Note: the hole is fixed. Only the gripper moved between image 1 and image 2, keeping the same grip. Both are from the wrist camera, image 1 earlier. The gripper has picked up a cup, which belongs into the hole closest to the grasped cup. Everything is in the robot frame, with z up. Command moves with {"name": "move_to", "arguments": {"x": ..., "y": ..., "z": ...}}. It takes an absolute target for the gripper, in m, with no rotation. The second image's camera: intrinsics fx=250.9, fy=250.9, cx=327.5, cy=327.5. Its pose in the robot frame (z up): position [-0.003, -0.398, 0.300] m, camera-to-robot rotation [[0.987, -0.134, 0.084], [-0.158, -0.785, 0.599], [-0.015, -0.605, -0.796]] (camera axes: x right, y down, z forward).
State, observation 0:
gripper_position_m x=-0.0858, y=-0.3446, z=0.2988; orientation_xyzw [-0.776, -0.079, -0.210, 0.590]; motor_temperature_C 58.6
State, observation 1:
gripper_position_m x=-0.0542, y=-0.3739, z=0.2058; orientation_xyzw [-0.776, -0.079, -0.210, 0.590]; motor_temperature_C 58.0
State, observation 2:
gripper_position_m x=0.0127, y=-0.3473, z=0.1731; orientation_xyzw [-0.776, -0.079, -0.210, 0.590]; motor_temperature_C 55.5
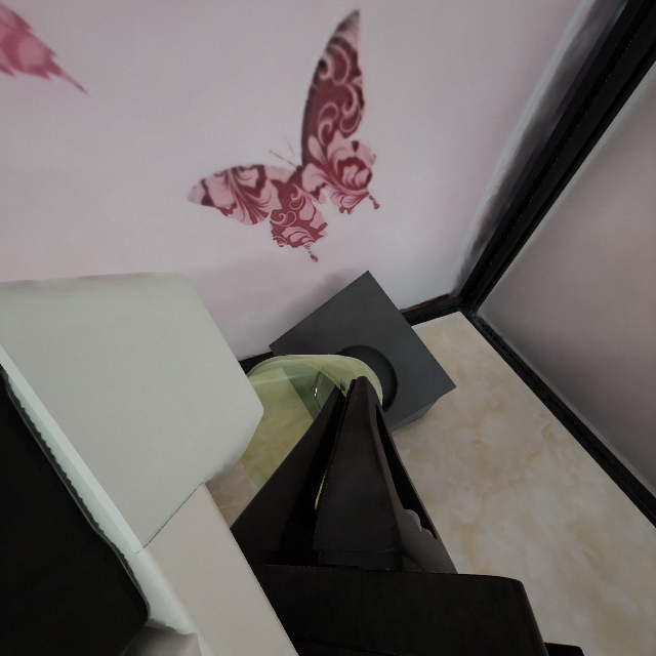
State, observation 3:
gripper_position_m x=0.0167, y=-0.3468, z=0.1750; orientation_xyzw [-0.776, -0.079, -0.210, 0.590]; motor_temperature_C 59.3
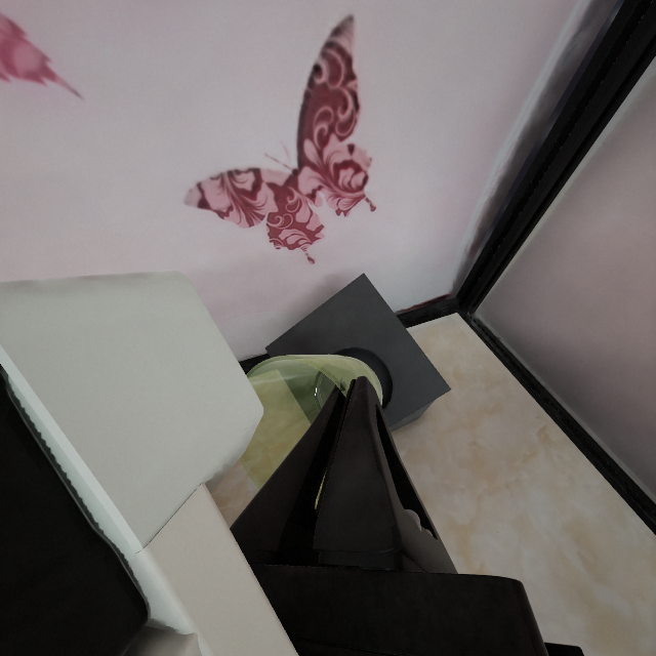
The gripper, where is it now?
x=0.0167, y=-0.3468, z=0.1750
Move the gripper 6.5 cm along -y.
{"name": "move_to", "arguments": {"x": 0.0167, "y": -0.4118, "z": 0.1750}}
